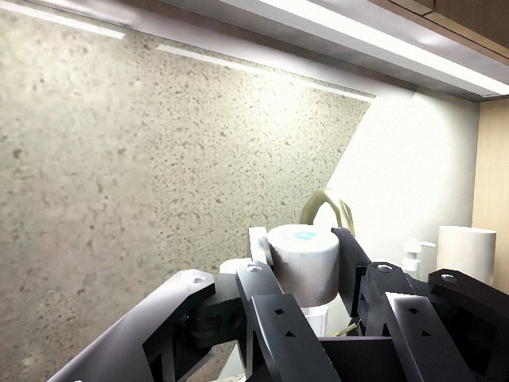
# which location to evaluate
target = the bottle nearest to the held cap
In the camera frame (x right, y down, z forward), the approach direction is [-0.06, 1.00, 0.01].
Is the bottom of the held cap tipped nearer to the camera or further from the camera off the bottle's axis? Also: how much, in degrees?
15° further
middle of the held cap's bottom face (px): (299, 286)
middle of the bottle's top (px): (297, 306)
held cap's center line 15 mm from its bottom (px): (301, 254)
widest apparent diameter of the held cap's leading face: 77 px
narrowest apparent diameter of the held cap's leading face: 39 px
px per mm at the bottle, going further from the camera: 0.7
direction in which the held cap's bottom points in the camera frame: [-0.03, 0.96, 0.27]
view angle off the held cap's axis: 60°
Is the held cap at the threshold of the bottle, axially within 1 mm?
no
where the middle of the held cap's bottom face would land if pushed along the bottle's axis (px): (298, 306)
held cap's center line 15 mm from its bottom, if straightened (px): (301, 252)
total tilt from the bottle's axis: 15°
